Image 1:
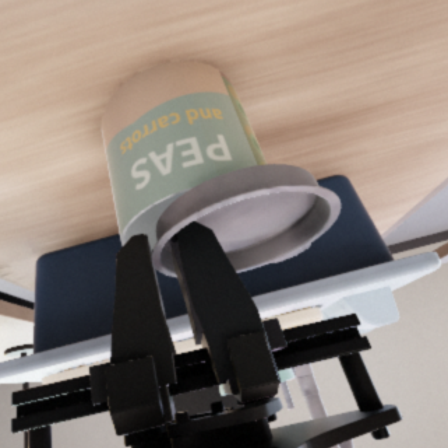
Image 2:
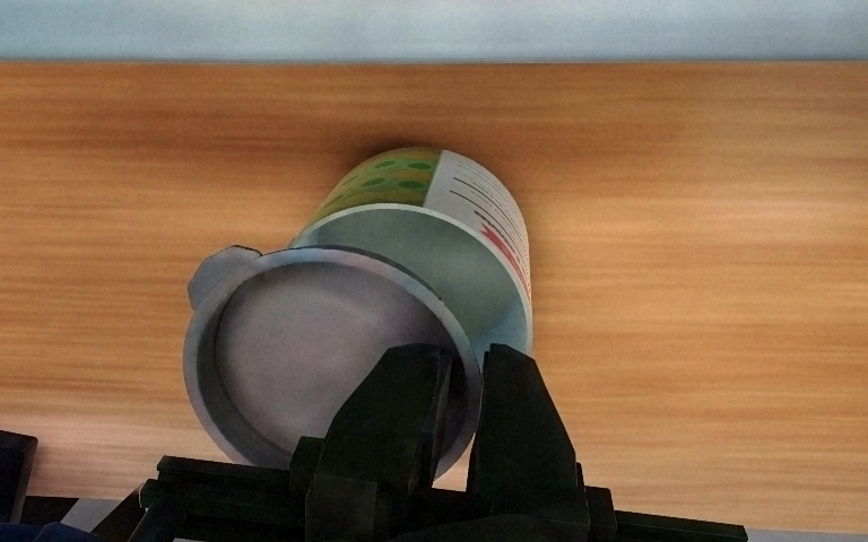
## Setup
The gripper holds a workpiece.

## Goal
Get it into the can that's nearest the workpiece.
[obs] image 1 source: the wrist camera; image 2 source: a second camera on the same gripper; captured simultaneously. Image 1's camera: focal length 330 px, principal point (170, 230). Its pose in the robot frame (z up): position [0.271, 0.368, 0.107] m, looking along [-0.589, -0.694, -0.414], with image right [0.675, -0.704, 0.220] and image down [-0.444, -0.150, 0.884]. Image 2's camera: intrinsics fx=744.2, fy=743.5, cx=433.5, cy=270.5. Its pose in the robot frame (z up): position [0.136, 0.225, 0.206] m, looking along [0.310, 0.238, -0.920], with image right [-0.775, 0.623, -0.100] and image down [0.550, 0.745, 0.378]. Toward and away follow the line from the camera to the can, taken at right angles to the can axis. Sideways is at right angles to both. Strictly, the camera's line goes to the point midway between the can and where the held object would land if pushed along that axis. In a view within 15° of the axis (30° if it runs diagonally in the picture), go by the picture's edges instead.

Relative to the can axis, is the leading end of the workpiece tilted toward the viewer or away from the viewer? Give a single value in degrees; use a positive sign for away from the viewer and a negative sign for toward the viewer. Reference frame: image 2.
-2
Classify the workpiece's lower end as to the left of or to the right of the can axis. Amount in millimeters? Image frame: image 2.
9.2 mm left
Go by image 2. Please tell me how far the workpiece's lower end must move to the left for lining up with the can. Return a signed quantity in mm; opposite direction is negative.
-9.2
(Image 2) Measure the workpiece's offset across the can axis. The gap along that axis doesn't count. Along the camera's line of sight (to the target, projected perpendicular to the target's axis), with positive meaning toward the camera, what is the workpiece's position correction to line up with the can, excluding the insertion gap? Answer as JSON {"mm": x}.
{"mm": 10.6}
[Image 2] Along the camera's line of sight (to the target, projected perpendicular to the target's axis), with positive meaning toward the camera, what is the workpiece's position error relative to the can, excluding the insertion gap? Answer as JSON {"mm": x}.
{"mm": -10.6}
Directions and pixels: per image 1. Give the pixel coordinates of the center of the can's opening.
(201, 227)
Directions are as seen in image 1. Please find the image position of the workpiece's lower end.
(234, 217)
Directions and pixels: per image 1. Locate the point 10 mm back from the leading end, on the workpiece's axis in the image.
(243, 241)
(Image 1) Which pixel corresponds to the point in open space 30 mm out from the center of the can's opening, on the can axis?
(223, 302)
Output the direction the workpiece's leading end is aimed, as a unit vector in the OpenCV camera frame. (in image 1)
[-0.21, -0.87, 0.45]
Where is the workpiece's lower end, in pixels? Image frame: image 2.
(340, 362)
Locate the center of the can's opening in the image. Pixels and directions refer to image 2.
(394, 334)
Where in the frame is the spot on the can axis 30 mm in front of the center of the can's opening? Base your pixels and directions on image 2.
(371, 405)
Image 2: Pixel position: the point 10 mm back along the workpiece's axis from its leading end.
(331, 386)
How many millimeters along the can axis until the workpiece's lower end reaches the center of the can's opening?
2.3 mm
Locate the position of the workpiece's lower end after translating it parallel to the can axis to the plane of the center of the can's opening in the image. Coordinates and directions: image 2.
(343, 357)
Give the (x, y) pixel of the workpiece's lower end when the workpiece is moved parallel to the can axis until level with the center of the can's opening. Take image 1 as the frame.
(233, 212)
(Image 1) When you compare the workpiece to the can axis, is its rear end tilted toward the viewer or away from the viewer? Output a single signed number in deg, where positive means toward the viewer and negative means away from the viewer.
2
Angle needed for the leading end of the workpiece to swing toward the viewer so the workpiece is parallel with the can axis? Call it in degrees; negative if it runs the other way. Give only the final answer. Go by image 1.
2
